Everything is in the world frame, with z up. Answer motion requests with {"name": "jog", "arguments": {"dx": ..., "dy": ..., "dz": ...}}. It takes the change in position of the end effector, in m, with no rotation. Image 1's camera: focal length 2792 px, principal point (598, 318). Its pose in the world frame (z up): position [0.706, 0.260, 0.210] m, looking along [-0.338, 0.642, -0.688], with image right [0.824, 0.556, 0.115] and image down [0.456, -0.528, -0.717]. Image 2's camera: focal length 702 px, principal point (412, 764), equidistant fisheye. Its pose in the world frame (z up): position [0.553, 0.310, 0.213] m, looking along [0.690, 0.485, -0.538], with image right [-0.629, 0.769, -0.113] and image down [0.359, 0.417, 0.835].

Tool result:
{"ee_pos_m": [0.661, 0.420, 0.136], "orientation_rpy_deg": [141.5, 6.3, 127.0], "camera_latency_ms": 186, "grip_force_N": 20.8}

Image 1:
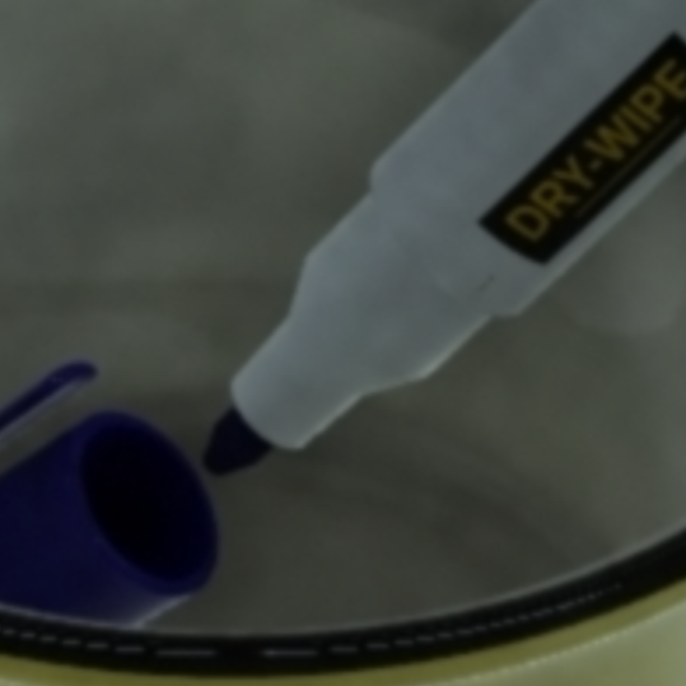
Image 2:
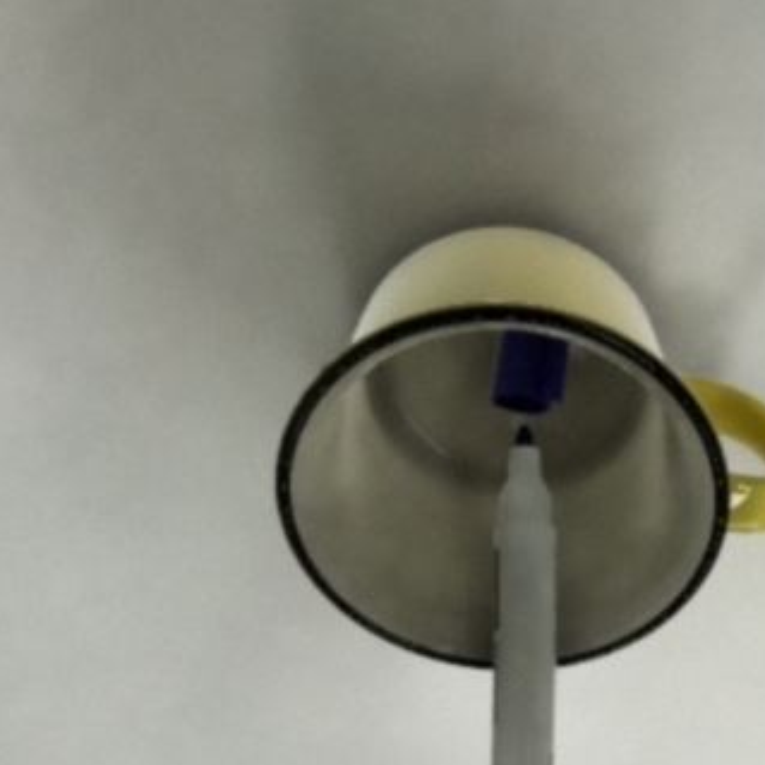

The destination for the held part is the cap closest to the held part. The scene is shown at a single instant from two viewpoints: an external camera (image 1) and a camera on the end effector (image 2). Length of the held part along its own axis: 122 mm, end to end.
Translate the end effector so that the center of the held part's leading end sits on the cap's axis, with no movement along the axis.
{"name": "jog", "arguments": {"dx": 0.000, "dy": -0.002, "dz": 0.001}}
